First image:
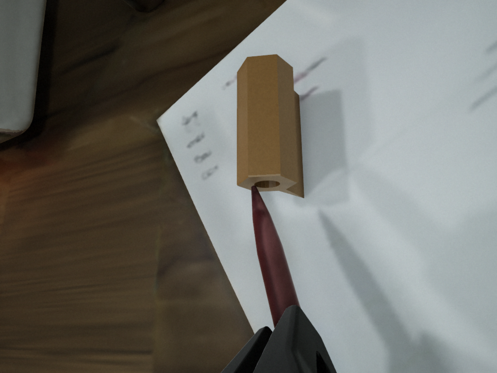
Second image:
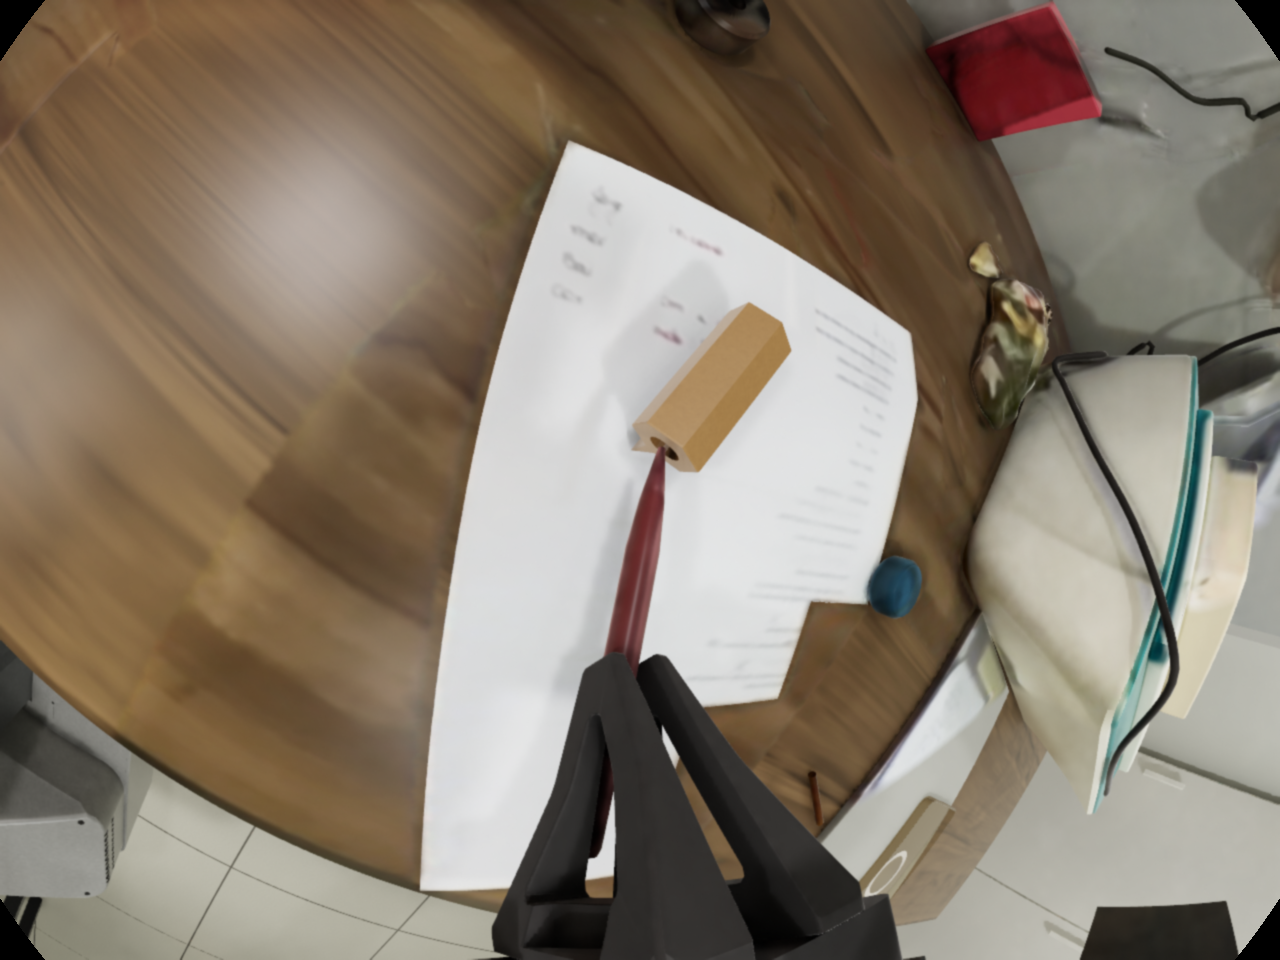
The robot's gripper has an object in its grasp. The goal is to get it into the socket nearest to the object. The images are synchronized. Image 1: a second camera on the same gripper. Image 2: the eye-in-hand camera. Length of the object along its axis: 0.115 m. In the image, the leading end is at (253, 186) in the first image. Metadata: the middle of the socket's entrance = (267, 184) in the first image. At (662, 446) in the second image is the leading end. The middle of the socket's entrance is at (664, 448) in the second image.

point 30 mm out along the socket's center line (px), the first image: (268, 260)
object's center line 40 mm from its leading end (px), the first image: (276, 275)
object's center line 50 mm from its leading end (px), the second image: (628, 625)
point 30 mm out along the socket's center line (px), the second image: (599, 529)
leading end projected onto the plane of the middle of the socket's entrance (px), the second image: (665, 442)
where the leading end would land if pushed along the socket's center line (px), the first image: (253, 182)

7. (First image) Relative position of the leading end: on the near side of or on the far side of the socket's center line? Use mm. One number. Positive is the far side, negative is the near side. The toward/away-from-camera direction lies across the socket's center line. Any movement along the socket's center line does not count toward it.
-2.8

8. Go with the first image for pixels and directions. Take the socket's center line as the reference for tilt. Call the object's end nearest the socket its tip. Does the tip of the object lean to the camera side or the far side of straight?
It leans to the far side, by 25°.
